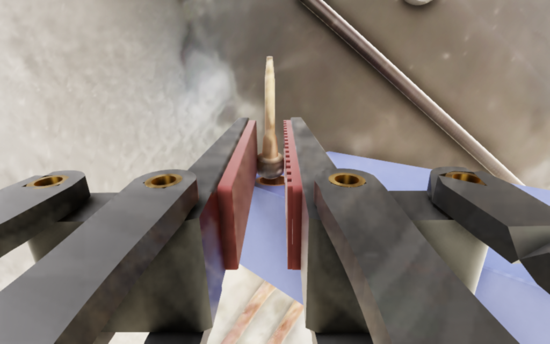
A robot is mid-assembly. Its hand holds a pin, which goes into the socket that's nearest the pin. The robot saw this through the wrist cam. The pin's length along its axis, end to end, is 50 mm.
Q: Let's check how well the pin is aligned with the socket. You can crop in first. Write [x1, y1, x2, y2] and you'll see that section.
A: [200, 80, 330, 210]
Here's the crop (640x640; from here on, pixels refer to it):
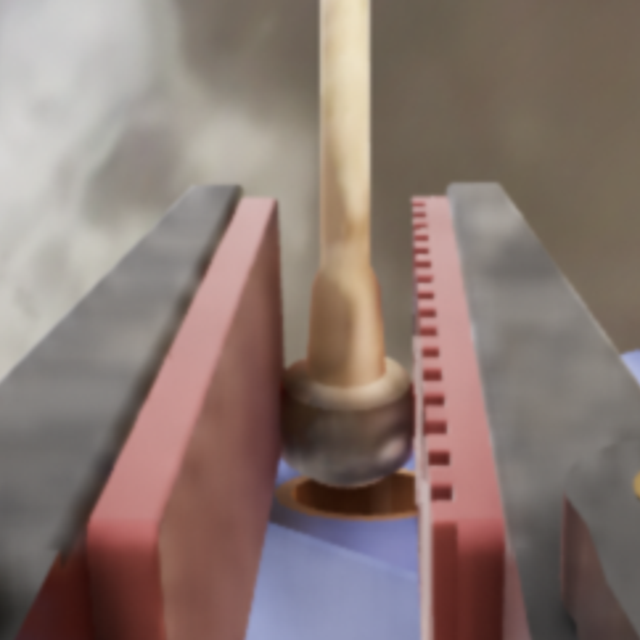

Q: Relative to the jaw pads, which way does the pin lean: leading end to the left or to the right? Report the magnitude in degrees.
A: Left, 1°

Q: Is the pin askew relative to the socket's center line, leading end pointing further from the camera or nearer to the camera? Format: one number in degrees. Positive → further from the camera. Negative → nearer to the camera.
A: +17

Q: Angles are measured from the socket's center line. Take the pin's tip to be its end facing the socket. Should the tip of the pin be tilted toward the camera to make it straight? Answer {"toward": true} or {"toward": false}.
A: {"toward": true}

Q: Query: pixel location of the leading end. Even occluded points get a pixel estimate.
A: [346, 467]

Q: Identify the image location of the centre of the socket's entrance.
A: [368, 492]

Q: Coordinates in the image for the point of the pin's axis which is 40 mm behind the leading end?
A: [344, 20]

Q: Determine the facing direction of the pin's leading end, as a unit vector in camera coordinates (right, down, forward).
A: [-0.01, 0.84, 0.55]

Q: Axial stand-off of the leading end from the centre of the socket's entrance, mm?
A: 2 mm

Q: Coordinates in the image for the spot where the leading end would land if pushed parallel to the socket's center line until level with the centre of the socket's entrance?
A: [346, 491]

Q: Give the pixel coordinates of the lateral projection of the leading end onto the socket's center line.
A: [368, 468]

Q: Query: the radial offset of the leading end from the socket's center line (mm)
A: 2 mm
